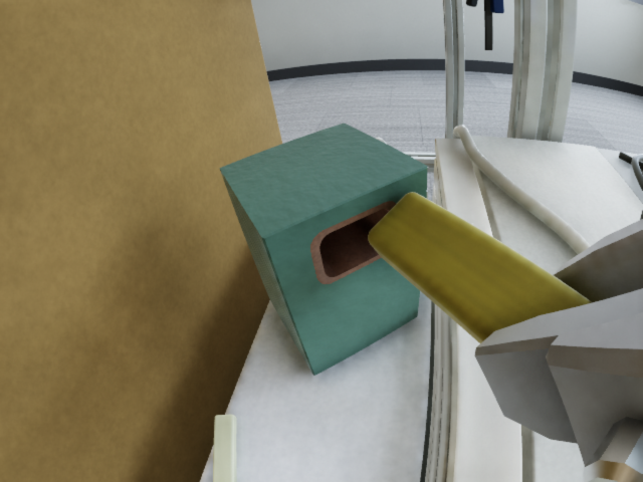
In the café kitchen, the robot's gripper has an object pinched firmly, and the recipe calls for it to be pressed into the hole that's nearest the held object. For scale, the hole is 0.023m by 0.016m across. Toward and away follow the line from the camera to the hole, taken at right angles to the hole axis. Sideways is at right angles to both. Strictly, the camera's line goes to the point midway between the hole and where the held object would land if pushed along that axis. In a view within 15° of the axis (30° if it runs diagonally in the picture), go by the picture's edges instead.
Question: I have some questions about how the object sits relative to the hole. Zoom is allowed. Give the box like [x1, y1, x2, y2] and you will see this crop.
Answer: [200, 120, 560, 480]
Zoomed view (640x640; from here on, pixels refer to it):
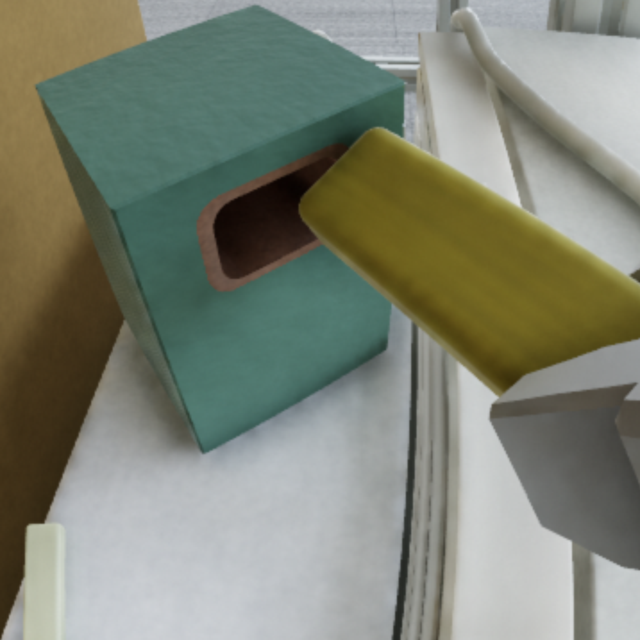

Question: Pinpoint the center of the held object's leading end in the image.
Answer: [344, 180]

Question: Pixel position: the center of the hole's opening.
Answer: [282, 219]

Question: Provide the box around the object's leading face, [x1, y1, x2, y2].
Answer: [287, 117, 395, 240]

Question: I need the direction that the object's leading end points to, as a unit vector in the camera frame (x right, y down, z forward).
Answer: [-0.45, -0.46, 0.77]

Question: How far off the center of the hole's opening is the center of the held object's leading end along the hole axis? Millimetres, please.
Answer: 2 mm

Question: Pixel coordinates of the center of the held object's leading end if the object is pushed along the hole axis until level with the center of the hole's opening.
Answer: [337, 174]

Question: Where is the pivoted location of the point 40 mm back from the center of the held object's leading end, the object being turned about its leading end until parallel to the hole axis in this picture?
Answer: [539, 346]

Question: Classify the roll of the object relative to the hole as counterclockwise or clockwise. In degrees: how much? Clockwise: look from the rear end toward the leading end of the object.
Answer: Counterclockwise, 25 degrees

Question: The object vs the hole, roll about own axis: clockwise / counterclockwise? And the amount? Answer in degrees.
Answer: Counterclockwise, 25 degrees

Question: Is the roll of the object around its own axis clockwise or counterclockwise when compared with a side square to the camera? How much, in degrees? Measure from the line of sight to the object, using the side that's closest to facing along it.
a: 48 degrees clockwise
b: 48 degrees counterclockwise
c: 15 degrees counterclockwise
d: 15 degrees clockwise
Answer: d

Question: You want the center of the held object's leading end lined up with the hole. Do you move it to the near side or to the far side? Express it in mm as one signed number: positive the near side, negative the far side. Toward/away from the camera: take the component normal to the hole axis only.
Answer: +3

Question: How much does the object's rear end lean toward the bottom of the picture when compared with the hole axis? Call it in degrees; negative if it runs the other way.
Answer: -3

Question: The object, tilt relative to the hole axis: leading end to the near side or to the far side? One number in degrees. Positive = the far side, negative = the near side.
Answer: +4

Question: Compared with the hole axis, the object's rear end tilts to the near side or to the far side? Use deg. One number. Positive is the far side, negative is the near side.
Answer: -4
